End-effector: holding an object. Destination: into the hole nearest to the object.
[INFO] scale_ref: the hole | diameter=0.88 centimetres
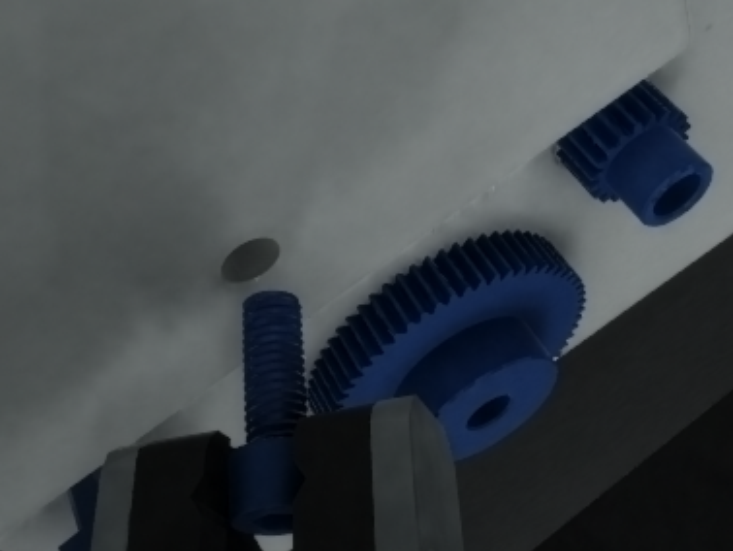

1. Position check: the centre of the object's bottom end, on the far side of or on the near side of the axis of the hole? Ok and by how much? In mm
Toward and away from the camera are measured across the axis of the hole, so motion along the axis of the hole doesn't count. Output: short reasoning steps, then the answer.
Leading end at (271, 303), hole at (251, 261)
Gap along the axis ≈ 6.7 mm
Pushed straight in, it lands at (252, 268)
Its miss has a component of 6.5 px to the far side
Scale that way ≈ 3.96 px/mm
Offset = 6.5 / 3.96 = 1.6 mm
Answer: Far side, 1.6 mm

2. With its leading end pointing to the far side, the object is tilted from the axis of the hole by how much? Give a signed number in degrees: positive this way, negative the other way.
-3

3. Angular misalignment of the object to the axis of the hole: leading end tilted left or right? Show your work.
Leading end at (271, 303)
20 mm back along its center line: (279, 448)
If it were straight, that would be at (337, 424)
The difference has a component of 62.8 px left
At about 8.07 px/mm, that's 62.8 / 8.07 = 7.8 mm
Its tail end leans asin(7.8 / 20) = 23° that way, so its leading end points right
Answer: Right

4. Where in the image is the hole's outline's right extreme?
(278, 245)

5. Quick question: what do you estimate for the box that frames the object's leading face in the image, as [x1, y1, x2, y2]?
[242, 290, 301, 316]

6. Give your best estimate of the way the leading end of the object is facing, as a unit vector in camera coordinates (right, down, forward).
[-0.08, -0.78, 0.63]
